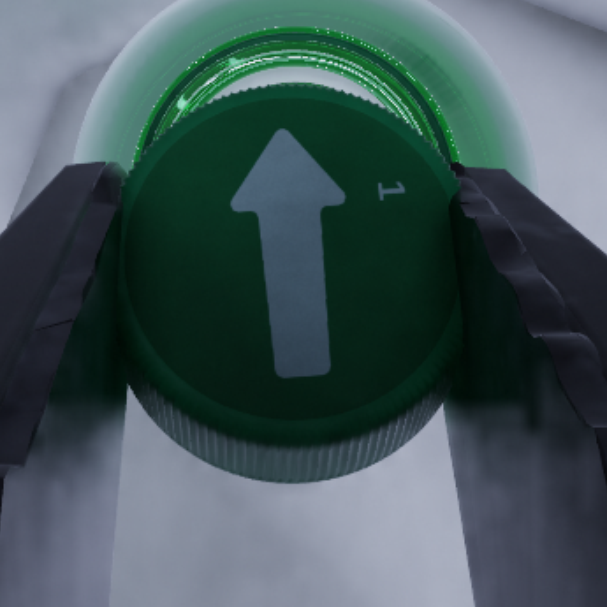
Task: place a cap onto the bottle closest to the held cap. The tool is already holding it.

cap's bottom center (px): [290, 302]
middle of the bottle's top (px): [294, 188]
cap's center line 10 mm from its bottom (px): [292, 262]
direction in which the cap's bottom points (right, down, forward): [0.00, 0.47, 0.88]
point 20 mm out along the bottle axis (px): [290, 183]

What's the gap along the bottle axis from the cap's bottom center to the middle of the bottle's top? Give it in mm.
Can't tell exactly from nearly end-on: probably 0 to 10 mm. A look from the side would help.
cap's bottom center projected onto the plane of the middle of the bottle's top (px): [291, 297]
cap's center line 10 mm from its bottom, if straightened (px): [288, 307]

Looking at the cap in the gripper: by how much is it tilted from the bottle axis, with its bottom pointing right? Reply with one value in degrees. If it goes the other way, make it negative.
-2

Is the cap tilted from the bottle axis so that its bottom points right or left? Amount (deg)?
2° left

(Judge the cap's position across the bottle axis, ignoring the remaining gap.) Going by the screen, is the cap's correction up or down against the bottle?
The correction is up on the screen.

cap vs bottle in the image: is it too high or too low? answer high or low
low

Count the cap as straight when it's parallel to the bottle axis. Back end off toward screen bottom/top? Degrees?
Toward screen top, 20°

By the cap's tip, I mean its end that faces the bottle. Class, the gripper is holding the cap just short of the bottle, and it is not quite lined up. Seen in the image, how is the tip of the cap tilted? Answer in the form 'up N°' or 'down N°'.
down 20°
